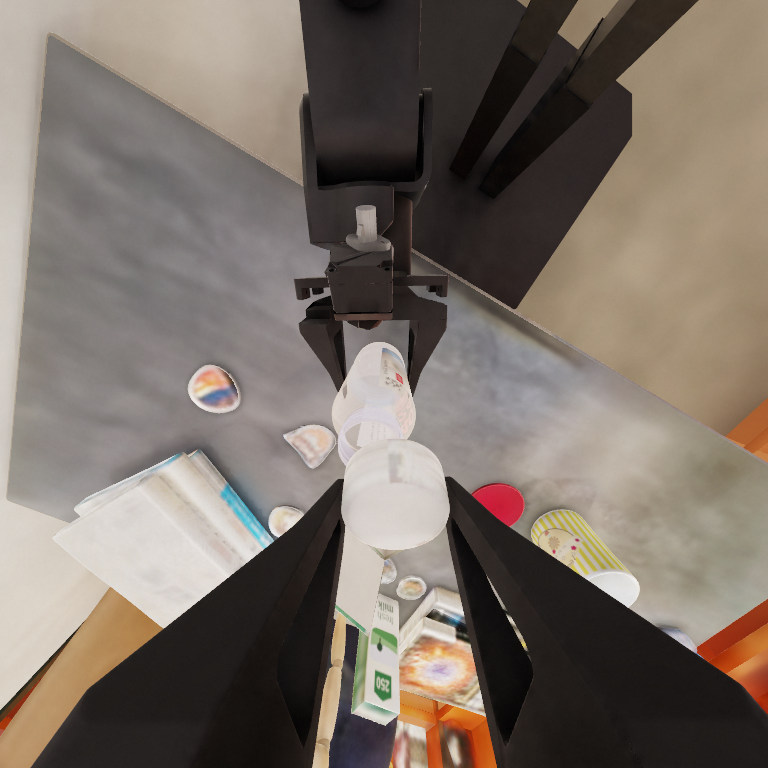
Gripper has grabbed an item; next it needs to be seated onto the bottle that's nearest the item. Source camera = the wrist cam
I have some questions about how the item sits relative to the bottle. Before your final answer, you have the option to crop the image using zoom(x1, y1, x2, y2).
zoom(280, 390, 460, 570)
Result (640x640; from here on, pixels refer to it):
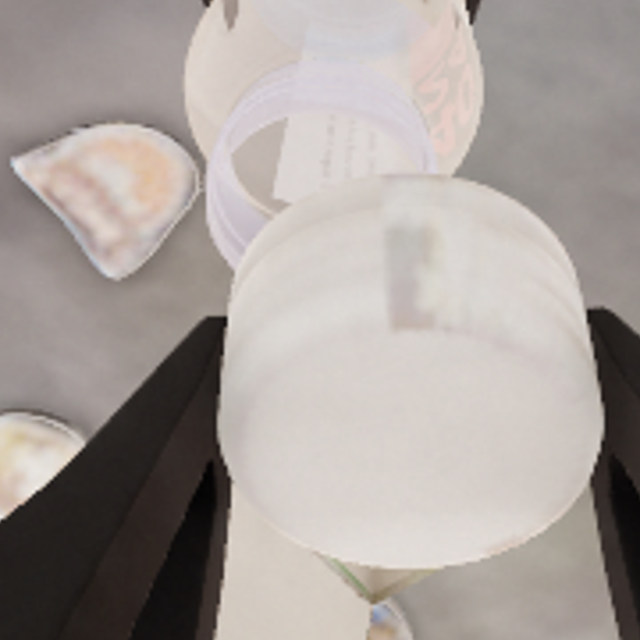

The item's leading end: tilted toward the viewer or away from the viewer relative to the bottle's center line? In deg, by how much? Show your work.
Leading end at [404, 306]
20 mm back along its center line: [410, 452]
If it were straight, that would be at [409, 435]
The difference has a component of 18.2 px away from the viewer
At about 7.84 px/mm, that's 18.2 / 7.84 = 2.3 mm
Its back end leans asin(2.3 / 20) = 7° that way, so its leading end points toward the viewer
Answer: toward, 7 degrees

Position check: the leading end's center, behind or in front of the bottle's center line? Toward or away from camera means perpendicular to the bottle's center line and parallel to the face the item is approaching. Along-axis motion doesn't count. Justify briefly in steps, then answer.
Leading end at [404, 306], bottle at [320, 210]
Gap along the axis ≈ 26.8 mm
Pushed straight on, it lands at [400, 190]
Its miss has a component of 23.8 px toward the viewer
Scale that way ≈ 5.83 px/mm
Offset = 23.8 / 5.83 = 4.1 mm
Answer: in front

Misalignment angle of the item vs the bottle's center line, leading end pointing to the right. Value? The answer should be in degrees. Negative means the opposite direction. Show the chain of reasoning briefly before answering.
Leading end at [404, 306]
20 mm back along its center line: [410, 452]
If it were straight, that would be at [409, 435]
The difference has a component of 2.8 px to the right
At about 9.87 px/mm, that's 2.8 / 9.87 = 0.3 mm
Its back end leans asin(0.3 / 20) = 1° that way, so its leading end points to the left
Answer: -1
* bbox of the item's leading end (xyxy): [231, 165, 576, 426]
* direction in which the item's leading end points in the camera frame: [0.00, -0.42, 0.91]
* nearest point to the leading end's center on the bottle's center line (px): [306, 330]
